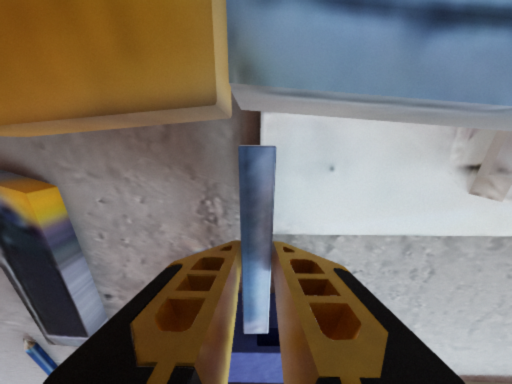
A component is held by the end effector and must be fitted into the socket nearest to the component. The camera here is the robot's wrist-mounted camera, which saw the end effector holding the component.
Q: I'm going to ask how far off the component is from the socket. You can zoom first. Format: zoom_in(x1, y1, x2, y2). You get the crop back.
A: zoom_in(190, 220, 350, 380)
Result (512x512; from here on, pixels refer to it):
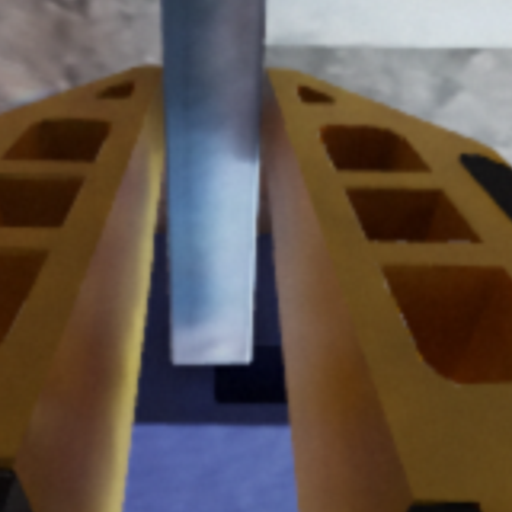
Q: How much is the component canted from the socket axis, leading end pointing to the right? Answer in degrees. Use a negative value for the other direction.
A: -0.3
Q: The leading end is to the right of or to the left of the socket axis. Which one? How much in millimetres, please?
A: left, 10.8 mm
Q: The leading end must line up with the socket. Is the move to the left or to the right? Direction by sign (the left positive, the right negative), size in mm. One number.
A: -10.8
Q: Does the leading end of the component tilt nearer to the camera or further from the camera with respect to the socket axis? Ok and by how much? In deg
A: nearer, 0.4°
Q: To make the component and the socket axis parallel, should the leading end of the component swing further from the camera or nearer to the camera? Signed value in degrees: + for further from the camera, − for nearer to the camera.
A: 0.4
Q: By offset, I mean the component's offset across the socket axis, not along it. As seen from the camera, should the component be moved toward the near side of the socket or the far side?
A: far
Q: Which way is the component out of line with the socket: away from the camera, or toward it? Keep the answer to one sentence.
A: It is out of line toward the camera.
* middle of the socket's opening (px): [257, 373]
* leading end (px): [210, 344]
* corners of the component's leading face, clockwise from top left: [172, 325], [248, 323], [251, 365], [170, 366]
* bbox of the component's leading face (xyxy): [170, 323, 251, 366]
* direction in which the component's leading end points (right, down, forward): [0.00, 0.95, 0.31]
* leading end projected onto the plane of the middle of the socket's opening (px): [211, 401]
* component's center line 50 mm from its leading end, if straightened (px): [210, 164]
